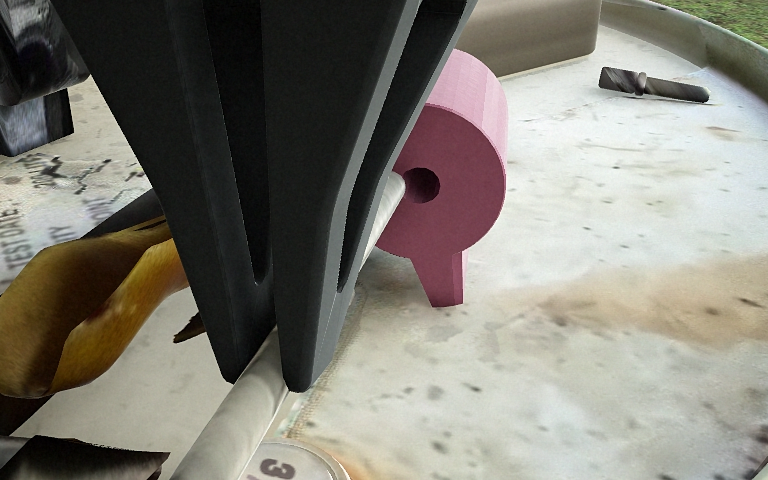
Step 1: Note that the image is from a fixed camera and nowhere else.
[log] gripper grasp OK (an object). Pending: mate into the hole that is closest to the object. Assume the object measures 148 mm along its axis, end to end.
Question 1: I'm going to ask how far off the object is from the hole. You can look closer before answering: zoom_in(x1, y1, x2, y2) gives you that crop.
zoom_in(300, 70, 470, 240)
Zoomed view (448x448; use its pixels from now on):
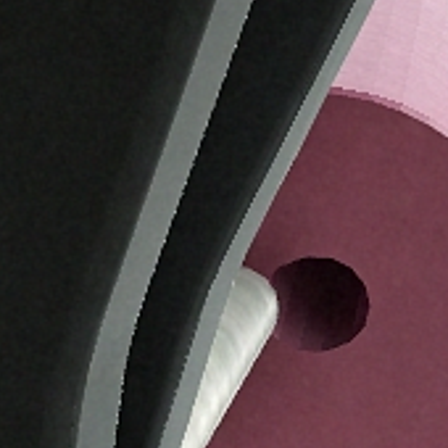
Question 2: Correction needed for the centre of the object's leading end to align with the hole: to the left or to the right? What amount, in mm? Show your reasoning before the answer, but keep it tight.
Leading end at (241, 300), hole at (314, 304)
Gap along the axis ≈ 0.6 mm
Pushed straight in, it lands at (242, 298)
Its miss has a component of 71.5 px to the left
Scale that way ≈ 11.02 px/mm
Offset = 71.5 / 11.02 = 6.5 mm
=> right, 6.5 mm
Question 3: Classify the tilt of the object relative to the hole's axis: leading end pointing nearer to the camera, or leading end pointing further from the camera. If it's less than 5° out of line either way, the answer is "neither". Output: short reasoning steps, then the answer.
Leading end at (241, 300)
10 mm back along its center line: (213, 340)
If it were straight, that would be at (227, 348)
The difference has a component of 3.5 px nearer to the camera
At about 10.31 px/mm, that's 3.5 / 10.31 = 0.3 mm
Its rear end leans asin(0.3 / 10) = 2° that way, so its leading end points further from the camera
=> neither
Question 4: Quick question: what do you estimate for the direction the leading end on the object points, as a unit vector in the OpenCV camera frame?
[0.25, -0.40, 0.88]
